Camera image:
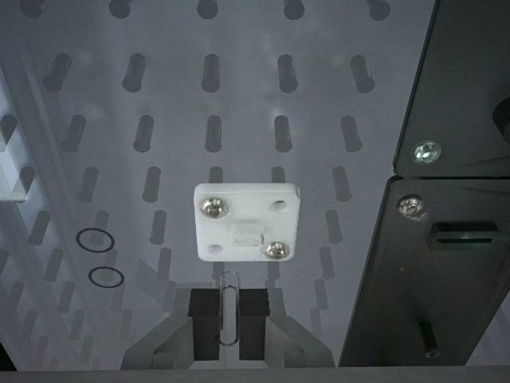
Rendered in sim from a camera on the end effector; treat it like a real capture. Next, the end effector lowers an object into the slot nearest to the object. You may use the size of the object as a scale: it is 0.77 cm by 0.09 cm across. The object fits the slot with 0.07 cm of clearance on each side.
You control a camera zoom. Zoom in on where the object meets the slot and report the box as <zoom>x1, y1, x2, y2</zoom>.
<zoom>130, 220, 280, 370</zoom>
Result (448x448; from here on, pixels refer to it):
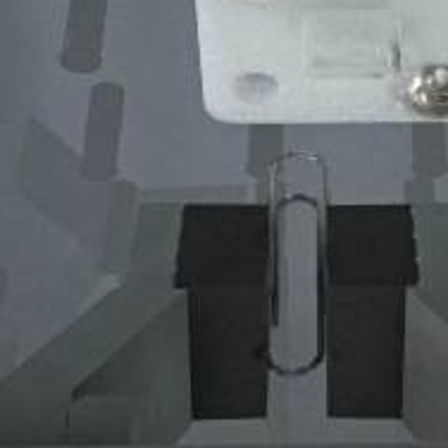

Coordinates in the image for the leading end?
(299, 151)

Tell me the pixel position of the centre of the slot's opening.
(351, 62)

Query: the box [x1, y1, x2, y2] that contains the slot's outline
[314, 56, 389, 68]

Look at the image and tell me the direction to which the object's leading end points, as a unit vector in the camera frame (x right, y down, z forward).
[-0.04, -0.56, 0.82]

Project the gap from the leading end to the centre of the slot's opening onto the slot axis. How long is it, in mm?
12.7 mm

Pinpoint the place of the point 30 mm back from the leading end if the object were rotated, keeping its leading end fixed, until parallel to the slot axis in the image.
(297, 368)

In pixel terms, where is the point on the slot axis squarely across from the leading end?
(353, 141)

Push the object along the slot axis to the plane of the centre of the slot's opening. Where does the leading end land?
(299, 73)

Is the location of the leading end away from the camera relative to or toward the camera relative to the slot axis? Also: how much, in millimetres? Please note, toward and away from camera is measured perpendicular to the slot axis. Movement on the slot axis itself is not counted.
away, 1.9 mm

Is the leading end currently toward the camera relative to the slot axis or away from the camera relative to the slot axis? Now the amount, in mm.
away, 1.9 mm

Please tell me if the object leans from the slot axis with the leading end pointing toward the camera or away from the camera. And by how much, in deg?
away, 9 deg

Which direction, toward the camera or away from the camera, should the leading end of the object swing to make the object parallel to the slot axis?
toward

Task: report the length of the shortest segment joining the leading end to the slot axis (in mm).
7.0 mm
